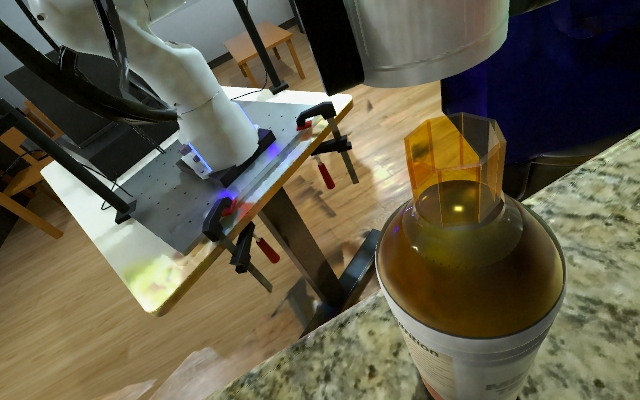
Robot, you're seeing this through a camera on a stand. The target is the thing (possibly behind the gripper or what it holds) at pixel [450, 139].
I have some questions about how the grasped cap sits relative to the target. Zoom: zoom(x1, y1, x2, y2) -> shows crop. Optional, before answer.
zoom(280, 0, 580, 300)
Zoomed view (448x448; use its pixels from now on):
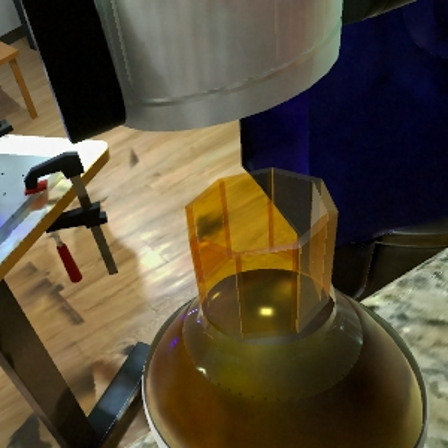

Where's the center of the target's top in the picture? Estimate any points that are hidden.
[254, 208]

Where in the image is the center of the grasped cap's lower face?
[210, 72]

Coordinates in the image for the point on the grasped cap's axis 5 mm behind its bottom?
[206, 33]

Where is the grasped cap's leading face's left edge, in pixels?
[104, 99]

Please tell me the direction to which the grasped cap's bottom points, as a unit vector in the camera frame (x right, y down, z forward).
[0.33, 0.67, 0.66]

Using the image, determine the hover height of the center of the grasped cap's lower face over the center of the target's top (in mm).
27

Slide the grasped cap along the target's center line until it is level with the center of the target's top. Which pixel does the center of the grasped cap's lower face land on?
[226, 222]

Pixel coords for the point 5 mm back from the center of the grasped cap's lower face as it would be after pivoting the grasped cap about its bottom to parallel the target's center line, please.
[206, 33]

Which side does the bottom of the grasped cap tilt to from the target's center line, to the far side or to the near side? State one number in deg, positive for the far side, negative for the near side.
-0.6

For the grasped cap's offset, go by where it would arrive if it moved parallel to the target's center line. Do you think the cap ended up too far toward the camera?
Yes

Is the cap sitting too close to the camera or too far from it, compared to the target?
Too close

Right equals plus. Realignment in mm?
5 mm

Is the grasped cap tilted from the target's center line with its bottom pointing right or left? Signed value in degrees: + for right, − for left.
0.0

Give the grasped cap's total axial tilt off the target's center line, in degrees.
0.6
